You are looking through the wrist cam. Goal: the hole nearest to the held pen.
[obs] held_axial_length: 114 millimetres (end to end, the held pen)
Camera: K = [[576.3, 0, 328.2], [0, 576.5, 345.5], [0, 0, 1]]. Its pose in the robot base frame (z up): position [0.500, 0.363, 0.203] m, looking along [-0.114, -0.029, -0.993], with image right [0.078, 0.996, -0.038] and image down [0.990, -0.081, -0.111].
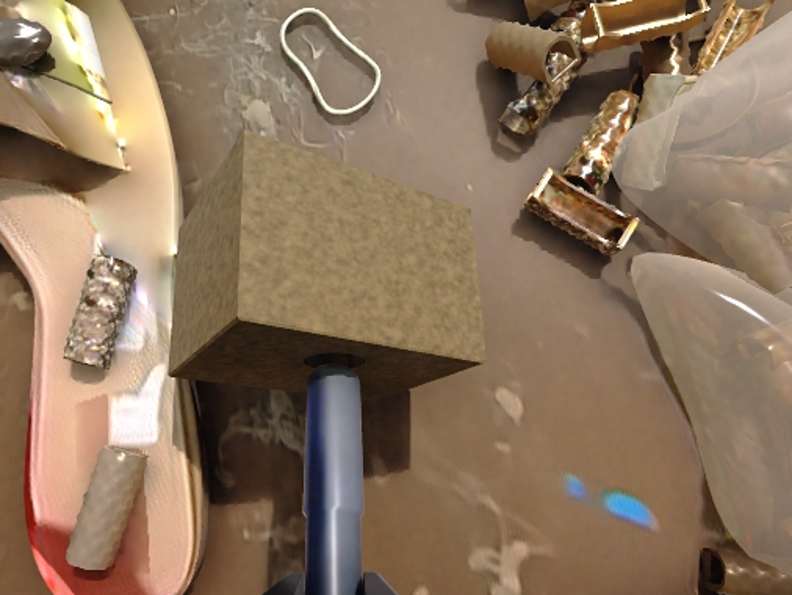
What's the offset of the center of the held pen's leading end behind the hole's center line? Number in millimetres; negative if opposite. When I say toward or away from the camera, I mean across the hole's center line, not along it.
3.7
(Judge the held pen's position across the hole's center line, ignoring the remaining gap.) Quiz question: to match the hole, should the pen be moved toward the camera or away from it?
Toward it
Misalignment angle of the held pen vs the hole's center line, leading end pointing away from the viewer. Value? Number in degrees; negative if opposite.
13.2
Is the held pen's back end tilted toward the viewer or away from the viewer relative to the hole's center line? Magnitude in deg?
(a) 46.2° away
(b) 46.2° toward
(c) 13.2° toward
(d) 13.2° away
c
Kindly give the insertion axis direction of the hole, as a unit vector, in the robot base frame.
[-0.98, 0.05, -0.20]
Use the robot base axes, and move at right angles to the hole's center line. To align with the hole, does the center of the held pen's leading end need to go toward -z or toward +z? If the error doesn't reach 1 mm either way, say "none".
+z
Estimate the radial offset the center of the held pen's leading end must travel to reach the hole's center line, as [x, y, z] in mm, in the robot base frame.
[-0.7, 0.4, 3.7]
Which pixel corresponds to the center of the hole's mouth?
[334, 361]
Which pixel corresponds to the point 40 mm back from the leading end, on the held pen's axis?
[333, 539]
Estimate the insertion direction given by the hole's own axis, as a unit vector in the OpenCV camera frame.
[-0.01, -0.95, 0.31]
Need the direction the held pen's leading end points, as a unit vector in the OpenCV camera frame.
[0.00, -0.85, 0.52]
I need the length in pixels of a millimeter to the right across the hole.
4.1
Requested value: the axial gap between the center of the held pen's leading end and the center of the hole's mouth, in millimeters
1.7 mm
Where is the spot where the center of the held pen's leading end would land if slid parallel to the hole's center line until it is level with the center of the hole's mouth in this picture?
[333, 366]
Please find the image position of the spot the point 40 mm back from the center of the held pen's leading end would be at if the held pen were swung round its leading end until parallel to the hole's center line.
[336, 544]
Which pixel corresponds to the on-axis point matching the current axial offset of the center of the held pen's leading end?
[334, 368]
